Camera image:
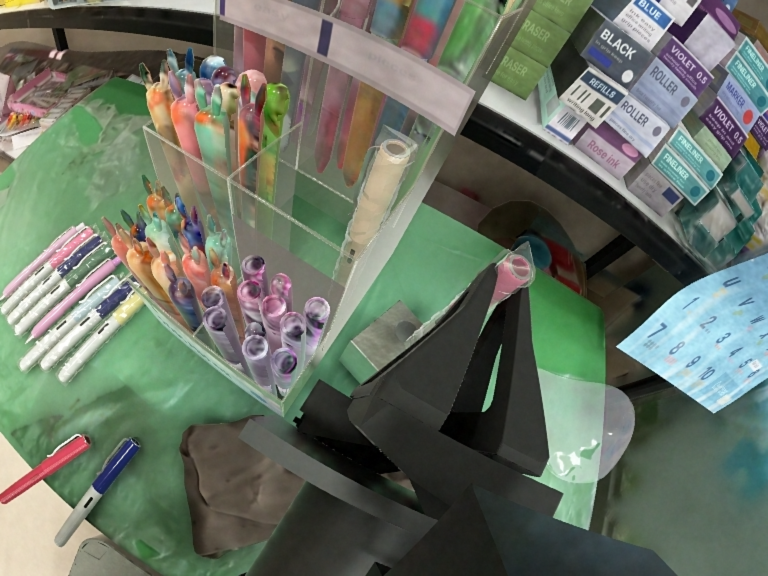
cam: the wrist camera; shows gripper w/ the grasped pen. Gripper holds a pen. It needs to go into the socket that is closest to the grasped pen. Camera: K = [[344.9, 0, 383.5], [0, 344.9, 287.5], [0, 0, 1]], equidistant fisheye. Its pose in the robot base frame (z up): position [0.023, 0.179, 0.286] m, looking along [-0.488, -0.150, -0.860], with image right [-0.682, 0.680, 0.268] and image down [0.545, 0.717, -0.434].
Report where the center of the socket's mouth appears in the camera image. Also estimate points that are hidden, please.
[406, 331]

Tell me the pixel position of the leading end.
[414, 346]

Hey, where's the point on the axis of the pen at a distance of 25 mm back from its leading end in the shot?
[425, 338]

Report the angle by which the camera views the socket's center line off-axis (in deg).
27°

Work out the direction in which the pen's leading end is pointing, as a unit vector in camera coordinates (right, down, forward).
[-0.22, 0.37, 0.90]

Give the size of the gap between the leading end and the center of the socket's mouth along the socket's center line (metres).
0.0008 m

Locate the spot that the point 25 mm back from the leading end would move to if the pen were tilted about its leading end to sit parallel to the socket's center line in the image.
[427, 335]

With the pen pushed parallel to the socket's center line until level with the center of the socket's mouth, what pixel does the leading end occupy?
[414, 346]

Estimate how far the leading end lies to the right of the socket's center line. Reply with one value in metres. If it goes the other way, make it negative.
0.0058

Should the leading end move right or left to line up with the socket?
Left

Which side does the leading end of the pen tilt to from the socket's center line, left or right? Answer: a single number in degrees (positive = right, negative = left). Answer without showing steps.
3

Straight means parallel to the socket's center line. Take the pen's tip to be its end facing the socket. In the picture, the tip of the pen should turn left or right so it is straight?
left

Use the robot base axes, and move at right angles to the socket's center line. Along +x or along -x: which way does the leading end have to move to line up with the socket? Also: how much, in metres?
-x, 0.0037 m

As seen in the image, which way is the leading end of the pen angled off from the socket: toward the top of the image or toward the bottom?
top

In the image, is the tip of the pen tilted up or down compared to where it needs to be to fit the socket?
up

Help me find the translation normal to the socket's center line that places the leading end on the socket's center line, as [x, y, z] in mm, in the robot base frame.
[-3.7, -11.9, 0.0]

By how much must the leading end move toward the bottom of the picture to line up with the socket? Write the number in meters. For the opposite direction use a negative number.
-0.0110

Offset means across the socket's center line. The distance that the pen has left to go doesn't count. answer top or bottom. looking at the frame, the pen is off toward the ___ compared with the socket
bottom

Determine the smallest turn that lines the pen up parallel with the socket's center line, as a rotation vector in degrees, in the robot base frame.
[1, -5, 0]
